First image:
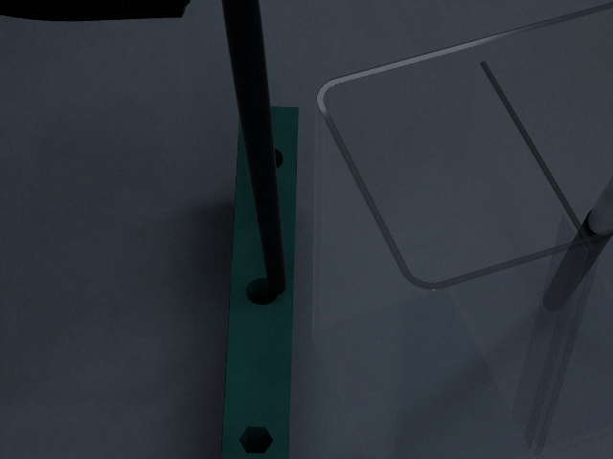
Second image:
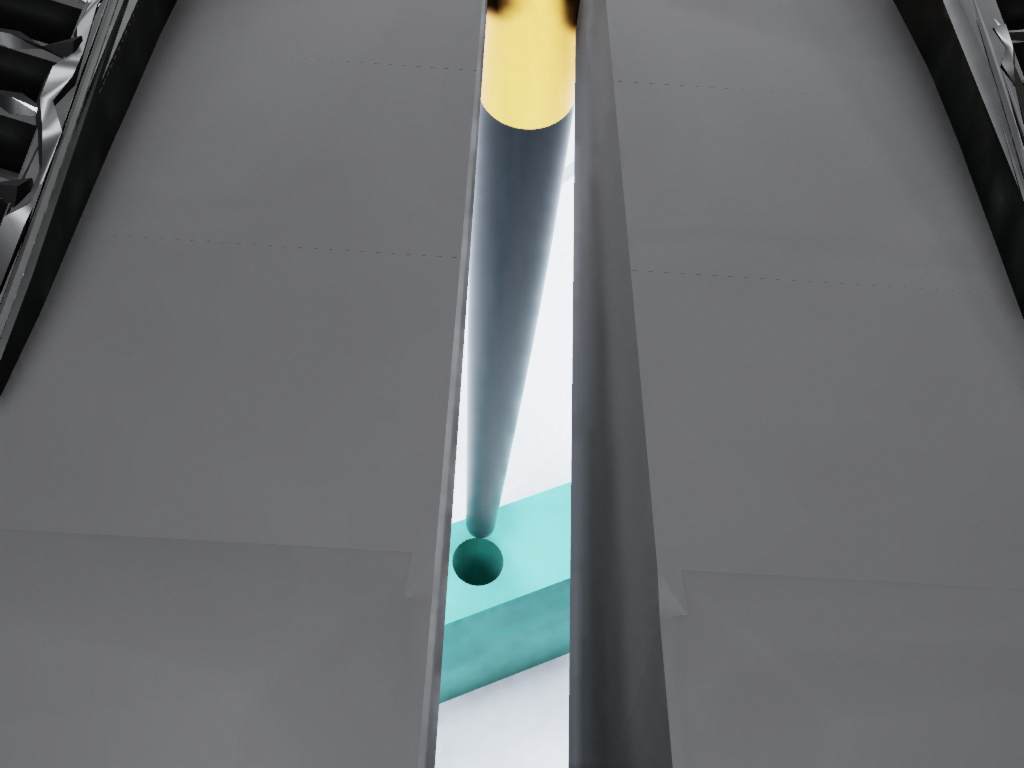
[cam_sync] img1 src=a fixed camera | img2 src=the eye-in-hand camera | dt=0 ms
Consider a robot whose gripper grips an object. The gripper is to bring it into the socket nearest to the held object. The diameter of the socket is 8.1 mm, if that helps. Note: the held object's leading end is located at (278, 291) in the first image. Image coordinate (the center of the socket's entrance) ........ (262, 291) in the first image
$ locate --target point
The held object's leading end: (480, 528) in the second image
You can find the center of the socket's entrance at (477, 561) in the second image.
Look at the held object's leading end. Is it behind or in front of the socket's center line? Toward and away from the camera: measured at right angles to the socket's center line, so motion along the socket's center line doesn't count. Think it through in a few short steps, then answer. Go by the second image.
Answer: The second image: bottom at (480, 528), socket at (477, 561)
The first image: bottom at (278, 291), socket at (262, 291)
Let g be the gap along the axis, d the offset away from the second image's camera, and s the offset to the right in the second image
s ≈ -0.2 mm
In the second image it looks 5.2 mm out along the axis: 0.38 g + 0.93 d = 5.2
In the first image it looks 0.1 mm out along the axis: 0.57 g - 0.4 d - 0.72 s = 0.1
Solving: g = 3.0 mm, d = 4.4 mm
Answer: behind
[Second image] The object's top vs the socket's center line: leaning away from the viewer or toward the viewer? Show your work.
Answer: If it were straight, the object would be seen about 24° from end-on
It's seen about 18° from end-on
Its top leans 24 - 18 = 6° toward the viewer, so its bottom points away from the viewer
Answer: toward
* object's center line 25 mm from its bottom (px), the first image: (269, 226)
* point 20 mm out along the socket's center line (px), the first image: (262, 243)
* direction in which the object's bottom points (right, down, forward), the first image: [0.07, 0.63, 0.77]
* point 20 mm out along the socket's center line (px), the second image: (483, 508)
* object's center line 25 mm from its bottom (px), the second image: (486, 473)
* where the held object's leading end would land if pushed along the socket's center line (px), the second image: (479, 535)
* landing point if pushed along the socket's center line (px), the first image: (278, 298)
